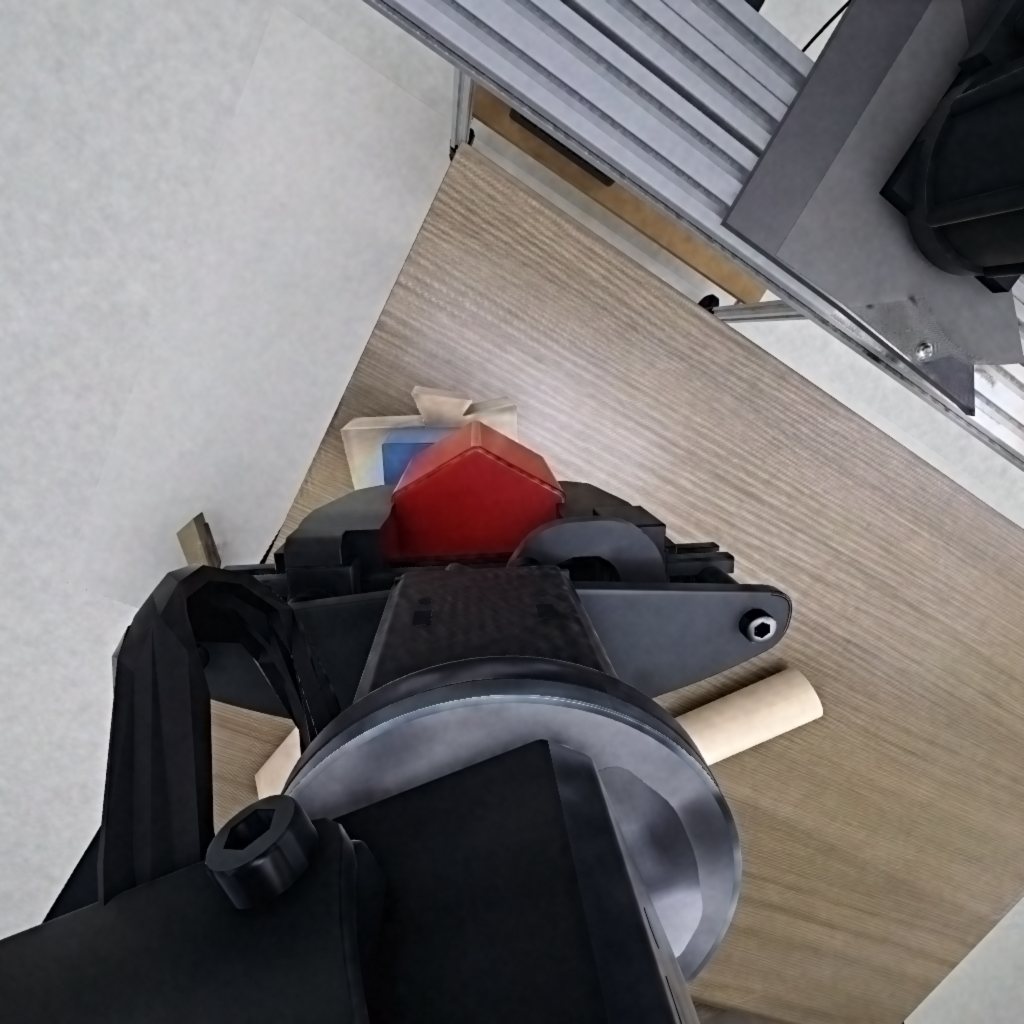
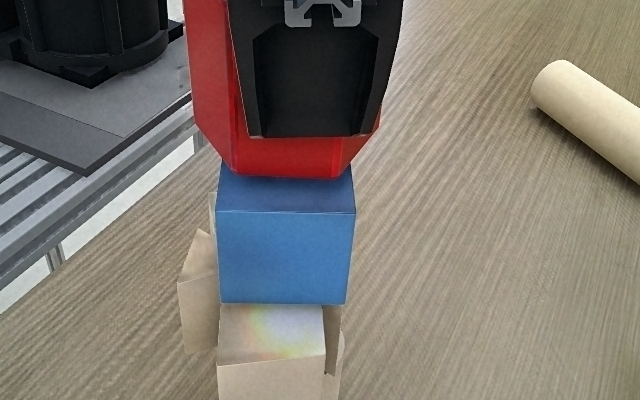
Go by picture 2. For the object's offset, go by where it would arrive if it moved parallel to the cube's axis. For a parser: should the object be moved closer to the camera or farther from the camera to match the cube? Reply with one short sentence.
It should be moved closer to the camera.

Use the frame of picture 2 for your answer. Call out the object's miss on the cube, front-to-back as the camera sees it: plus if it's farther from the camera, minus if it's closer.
+12.8 mm

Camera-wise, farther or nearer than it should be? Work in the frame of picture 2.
Farther

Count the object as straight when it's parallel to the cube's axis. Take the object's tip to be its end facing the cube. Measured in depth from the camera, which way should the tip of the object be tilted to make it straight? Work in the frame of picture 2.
Toward the camera

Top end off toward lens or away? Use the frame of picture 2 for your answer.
toward
